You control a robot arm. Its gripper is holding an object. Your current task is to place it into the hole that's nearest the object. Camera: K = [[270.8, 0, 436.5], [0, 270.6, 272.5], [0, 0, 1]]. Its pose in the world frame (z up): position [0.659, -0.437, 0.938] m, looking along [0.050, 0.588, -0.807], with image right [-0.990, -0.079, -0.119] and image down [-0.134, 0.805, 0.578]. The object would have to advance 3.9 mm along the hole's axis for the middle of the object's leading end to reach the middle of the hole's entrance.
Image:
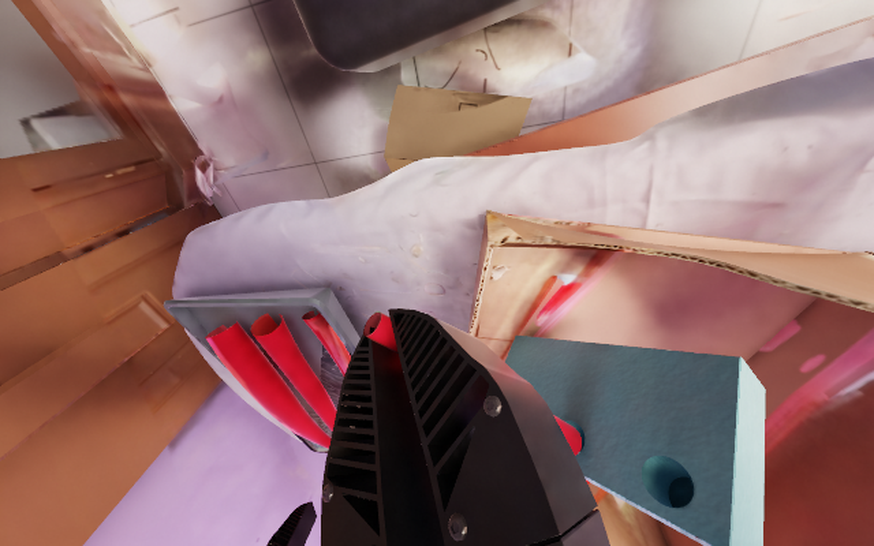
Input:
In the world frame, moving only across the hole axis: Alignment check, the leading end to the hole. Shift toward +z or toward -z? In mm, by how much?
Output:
2.9 mm -z
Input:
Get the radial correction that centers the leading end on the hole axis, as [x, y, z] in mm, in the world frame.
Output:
[0.0, 0.1, -2.9]
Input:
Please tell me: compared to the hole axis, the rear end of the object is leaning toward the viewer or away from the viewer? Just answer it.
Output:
Toward
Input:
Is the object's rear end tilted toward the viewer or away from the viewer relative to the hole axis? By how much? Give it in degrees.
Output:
8 degrees toward
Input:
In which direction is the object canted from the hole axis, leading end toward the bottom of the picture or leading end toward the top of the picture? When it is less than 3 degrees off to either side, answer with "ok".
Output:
ok
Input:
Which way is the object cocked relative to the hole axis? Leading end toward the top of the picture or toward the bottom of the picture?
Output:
Up
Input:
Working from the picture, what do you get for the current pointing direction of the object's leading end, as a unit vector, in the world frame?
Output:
[-0.73, 0.67, -0.12]
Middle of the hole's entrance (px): (569, 437)
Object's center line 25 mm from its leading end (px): (543, 426)
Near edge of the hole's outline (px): (583, 447)
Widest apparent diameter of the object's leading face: 34 px
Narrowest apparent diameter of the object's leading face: 28 px
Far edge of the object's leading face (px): (553, 431)
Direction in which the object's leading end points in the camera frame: [0.69, 0.57, 0.45]
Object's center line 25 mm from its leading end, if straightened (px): (539, 421)
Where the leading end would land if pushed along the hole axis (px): (570, 443)
